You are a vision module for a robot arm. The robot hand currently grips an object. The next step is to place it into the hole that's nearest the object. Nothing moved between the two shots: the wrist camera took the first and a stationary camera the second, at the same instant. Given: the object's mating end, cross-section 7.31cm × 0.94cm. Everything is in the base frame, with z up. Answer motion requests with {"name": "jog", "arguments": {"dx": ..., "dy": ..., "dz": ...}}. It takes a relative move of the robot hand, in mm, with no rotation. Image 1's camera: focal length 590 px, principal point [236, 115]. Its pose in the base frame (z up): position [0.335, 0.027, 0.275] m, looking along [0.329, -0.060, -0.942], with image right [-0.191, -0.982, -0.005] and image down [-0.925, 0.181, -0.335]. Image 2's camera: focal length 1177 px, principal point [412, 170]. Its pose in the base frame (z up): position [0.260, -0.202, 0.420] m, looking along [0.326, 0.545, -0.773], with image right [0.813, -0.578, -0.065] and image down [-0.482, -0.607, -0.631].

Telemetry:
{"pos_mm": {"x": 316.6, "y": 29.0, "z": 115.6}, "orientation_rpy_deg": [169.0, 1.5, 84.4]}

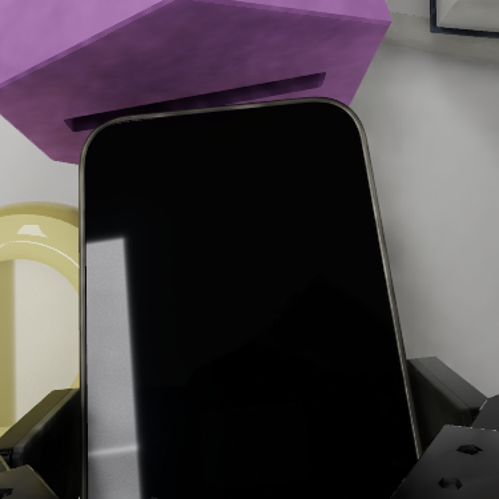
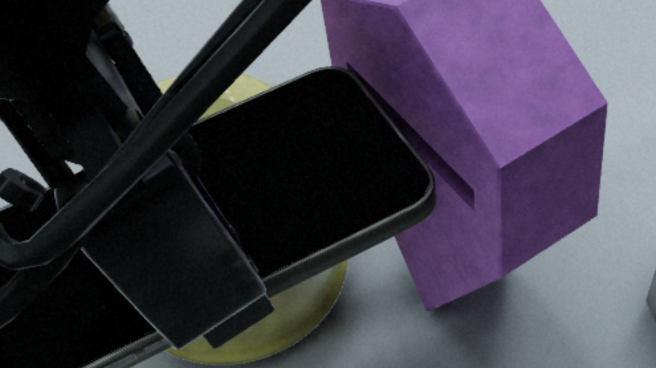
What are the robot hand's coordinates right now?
{"x": 316.6, "y": 29.0, "z": 115.6}
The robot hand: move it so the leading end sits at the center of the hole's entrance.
{"name": "jog", "arguments": {"dx": 8.4, "dy": 5.3, "dz": -12.9}}
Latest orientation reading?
[169.0, 1.5, 84.4]
